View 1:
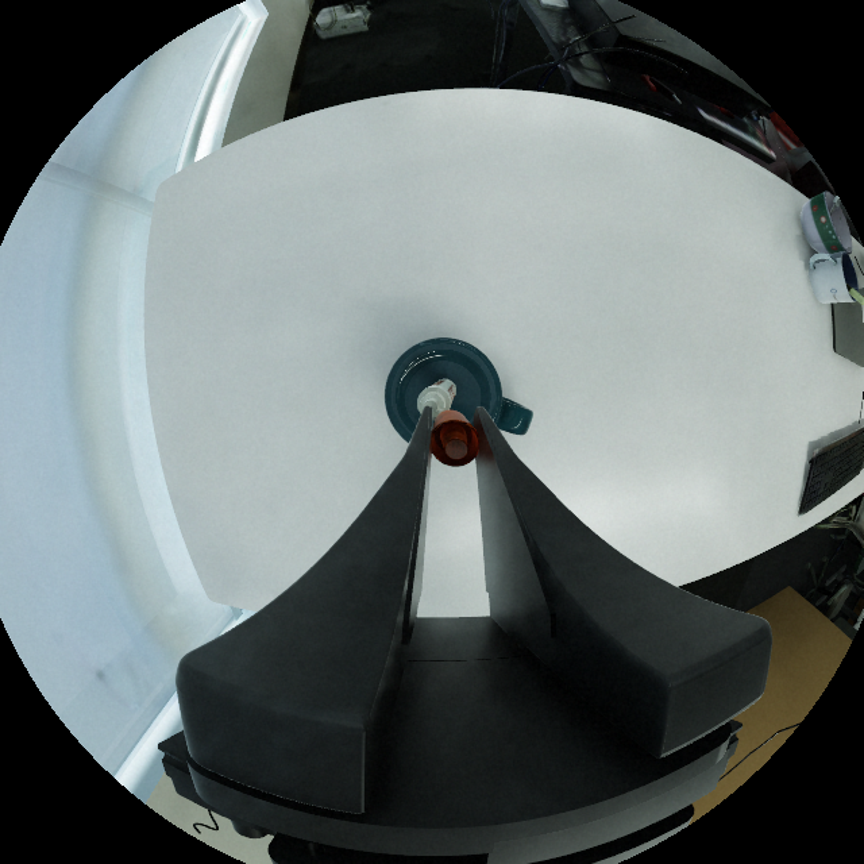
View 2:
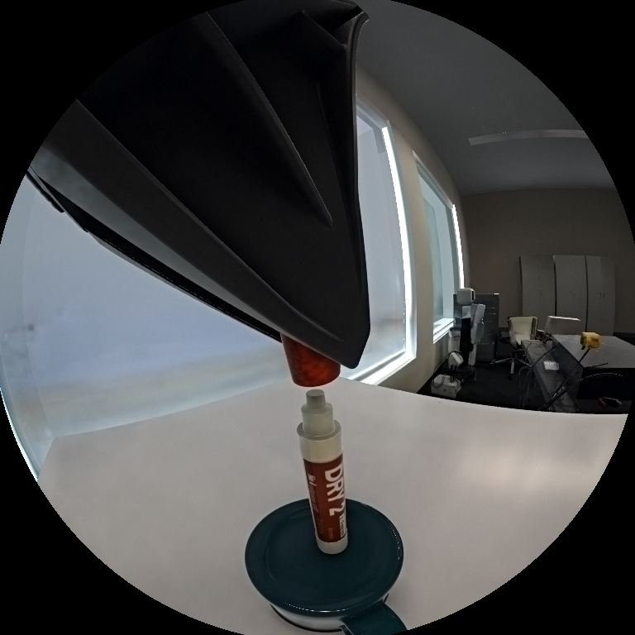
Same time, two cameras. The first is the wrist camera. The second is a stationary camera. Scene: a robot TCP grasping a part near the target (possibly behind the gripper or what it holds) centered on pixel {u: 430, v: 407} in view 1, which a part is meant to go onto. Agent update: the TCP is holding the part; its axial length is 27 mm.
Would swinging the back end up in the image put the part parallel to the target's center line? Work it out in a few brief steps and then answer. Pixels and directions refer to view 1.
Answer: Leading end at (451, 426)
20 mm back along its center line: (451, 443)
If it were straight, that would be at (451, 436)
The difference has a component of 7.9 px down in the image
At about 2.64 px/mm, that's 7.9 / 2.64 = 3.0 mm
Its back end leans asin(3.0 / 20) = 9° that way, so its leading end points up in the image
=> Yes
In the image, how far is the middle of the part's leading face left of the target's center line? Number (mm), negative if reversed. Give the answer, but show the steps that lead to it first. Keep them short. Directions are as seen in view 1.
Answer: Leading end at (451, 426), target at (430, 407)
Gap along the axis ≈ 11.0 mm
Pushed straight on, it lands at (450, 421)
Its miss has a component of 20.5 px right
Scale that way ≈ 2.17 px/mm
Offset = 20.5 / 2.17 = 9.4 mm
=> -9.4
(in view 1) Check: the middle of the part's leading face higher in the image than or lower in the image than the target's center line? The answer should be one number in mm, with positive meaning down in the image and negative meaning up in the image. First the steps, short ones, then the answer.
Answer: Leading end at (451, 426), target at (430, 407)
Gap along the axis ≈ 11.0 mm
Pushed straight on, it lands at (450, 421)
Its miss has a component of 14.2 px down in the image
Scale that way ≈ 2.15 px/mm
Offset = 14.2 / 2.15 = 6.6 mm
=> 6.6
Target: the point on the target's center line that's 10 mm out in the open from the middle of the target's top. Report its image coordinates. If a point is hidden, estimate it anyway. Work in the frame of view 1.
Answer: (429, 410)
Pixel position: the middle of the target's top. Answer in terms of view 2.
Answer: (315, 392)
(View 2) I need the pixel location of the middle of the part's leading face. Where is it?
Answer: (316, 374)
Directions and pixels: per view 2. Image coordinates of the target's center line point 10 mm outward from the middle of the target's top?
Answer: (313, 366)
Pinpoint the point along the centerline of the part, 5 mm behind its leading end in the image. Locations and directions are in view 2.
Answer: (313, 359)
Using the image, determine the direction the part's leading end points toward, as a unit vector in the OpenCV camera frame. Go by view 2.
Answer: [0.16, 0.97, 0.20]
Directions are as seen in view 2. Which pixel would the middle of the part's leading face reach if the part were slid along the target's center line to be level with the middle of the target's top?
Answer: (318, 407)
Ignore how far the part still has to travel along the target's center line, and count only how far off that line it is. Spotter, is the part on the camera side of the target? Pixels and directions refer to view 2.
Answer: Yes
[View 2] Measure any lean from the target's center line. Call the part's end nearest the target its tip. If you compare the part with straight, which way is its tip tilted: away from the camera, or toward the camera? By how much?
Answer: Away from the camera, 6 degrees
